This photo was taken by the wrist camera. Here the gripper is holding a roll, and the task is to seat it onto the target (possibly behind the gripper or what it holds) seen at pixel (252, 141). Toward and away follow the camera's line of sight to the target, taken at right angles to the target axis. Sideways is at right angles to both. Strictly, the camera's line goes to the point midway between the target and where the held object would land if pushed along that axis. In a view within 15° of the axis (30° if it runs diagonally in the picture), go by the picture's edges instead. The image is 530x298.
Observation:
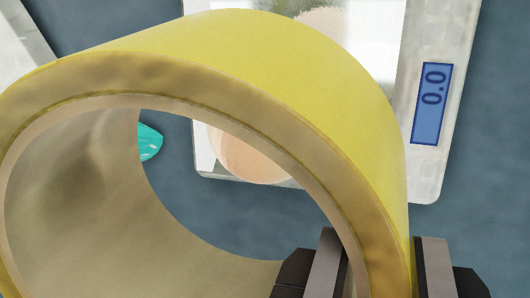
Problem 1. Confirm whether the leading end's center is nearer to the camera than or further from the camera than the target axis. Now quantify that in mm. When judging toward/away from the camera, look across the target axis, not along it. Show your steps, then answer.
Leading end at (249, 163), target at (252, 141)
Gap along the axis ≈ 8.5 mm
Pushed straight on, it lands at (256, 151)
Its miss has a component of 6.4 px further from the camera
Scale that way ≈ 2.39 px/mm
Offset = 6.4 / 2.39 = 2.7 mm
=> further, 2.7 mm
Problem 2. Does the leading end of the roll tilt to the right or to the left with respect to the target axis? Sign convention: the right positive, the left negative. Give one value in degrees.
1
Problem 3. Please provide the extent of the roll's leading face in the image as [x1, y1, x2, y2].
[110, 8, 405, 282]
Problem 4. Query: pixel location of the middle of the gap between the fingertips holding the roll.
(380, 288)
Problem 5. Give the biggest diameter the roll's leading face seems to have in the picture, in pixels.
310 px
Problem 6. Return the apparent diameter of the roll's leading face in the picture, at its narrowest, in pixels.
258 px
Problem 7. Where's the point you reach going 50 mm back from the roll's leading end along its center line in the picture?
(175, 274)
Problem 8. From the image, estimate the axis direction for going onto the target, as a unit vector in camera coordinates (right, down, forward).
[0.18, -0.40, 0.90]
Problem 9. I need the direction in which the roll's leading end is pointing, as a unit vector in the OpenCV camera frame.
[0.19, -0.38, 0.90]
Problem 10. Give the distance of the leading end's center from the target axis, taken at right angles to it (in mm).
4.3 mm
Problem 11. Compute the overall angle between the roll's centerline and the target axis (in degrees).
1°
